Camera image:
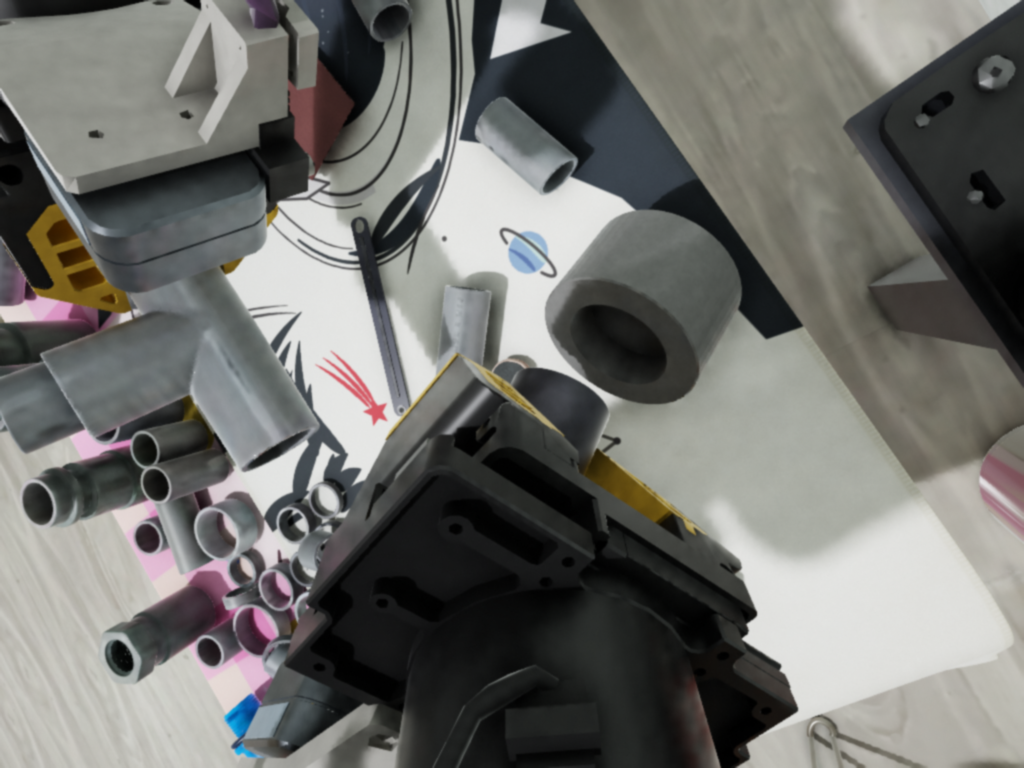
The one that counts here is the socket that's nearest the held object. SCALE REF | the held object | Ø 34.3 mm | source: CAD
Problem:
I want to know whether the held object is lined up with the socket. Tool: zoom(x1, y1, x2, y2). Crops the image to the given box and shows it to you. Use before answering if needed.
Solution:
zoom(460, 260, 690, 490)
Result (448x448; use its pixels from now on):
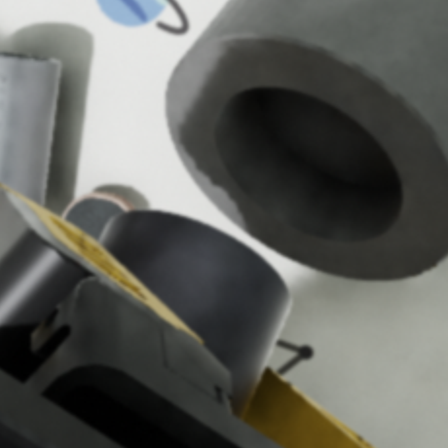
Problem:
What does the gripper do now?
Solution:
Tilt the held object's rear end 9° left and 5° to the near side, pivoting on its leading end. Move the held object 6 mm right. Then guide it straight in.
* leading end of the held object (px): (197, 267)
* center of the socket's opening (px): (305, 167)
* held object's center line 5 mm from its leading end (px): (186, 291)
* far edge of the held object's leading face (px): (175, 299)
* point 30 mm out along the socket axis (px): (225, 284)
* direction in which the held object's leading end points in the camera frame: [0.42, -0.81, 0.40]
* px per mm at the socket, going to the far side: 3.3
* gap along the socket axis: 31 mm
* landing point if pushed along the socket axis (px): (282, 147)
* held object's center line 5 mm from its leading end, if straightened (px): (182, 288)
